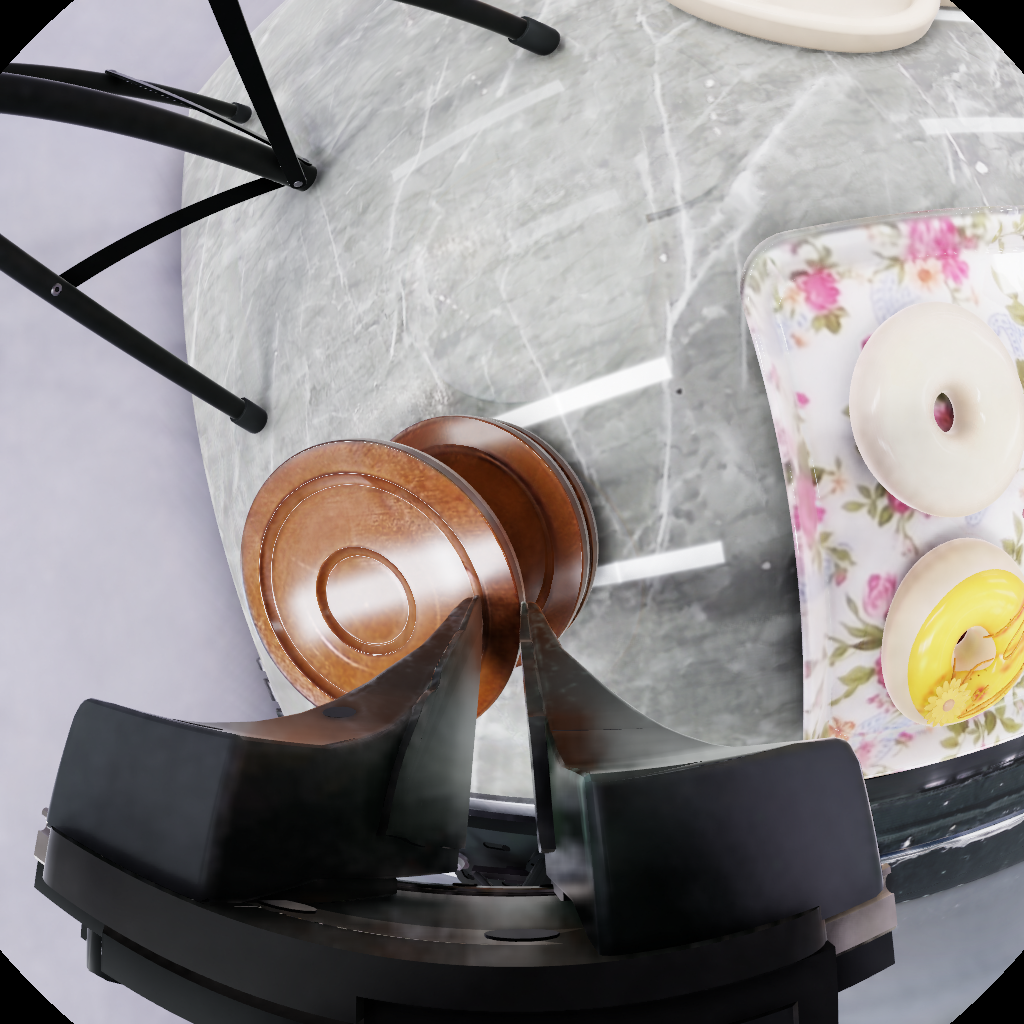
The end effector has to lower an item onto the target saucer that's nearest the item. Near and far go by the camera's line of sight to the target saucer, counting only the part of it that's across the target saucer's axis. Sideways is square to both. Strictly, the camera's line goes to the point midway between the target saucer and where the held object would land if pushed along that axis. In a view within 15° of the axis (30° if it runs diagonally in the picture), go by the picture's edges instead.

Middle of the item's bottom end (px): (374, 595)
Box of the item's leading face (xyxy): [259, 439, 526, 722]
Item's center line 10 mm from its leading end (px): (360, 605)
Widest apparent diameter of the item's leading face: 302 px
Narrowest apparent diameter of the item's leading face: 246 px
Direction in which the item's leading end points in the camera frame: [0.21, -0.19, 0.96]
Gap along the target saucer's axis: 41.2 mm
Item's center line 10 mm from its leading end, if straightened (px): (355, 603)
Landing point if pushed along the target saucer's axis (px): (436, 565)
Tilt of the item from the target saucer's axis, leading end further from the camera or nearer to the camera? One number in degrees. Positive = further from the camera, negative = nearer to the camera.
11
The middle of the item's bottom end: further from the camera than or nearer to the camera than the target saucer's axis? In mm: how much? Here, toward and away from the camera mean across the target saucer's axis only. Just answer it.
Further, 10.7 mm
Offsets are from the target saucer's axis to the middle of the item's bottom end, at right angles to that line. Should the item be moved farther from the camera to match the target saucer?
No
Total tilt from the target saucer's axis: 13°
